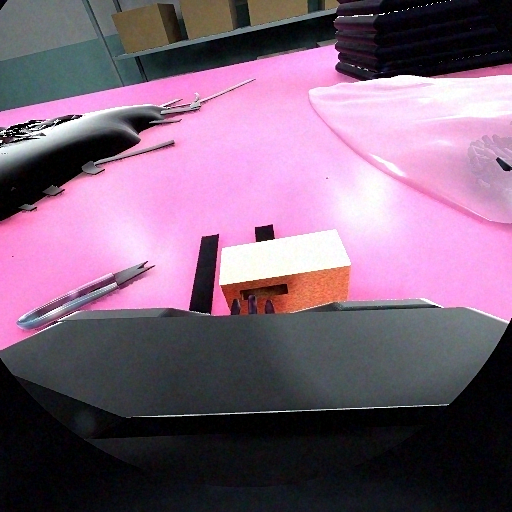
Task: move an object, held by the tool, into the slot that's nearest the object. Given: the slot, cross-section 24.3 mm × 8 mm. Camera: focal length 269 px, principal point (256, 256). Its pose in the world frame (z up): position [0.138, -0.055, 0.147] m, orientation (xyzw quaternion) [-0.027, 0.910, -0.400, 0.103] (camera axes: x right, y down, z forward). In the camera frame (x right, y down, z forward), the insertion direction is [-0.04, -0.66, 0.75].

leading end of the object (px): (252, 296)
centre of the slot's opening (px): (264, 292)
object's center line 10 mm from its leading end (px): (252, 313)
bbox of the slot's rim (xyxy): [239, 283, 288, 300]
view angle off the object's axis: 51°
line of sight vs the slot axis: 49°
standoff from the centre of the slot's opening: 2.9 mm
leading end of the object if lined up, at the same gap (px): (264, 296)
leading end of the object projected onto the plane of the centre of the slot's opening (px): (252, 292)
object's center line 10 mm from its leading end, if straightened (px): (252, 313)

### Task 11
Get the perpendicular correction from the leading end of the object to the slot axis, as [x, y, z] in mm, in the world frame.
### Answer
[-6.0, -1.1, -1.0]

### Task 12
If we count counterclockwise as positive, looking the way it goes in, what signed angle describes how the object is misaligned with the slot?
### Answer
-15°

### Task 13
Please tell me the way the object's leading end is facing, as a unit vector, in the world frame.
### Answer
[0.17, -0.99, 0.02]

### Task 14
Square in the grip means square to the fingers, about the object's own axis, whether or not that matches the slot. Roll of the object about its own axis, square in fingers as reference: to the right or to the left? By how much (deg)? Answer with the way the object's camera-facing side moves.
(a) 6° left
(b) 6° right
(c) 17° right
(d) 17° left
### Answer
b

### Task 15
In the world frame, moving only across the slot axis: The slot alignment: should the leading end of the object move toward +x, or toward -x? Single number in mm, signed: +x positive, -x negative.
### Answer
-6.0
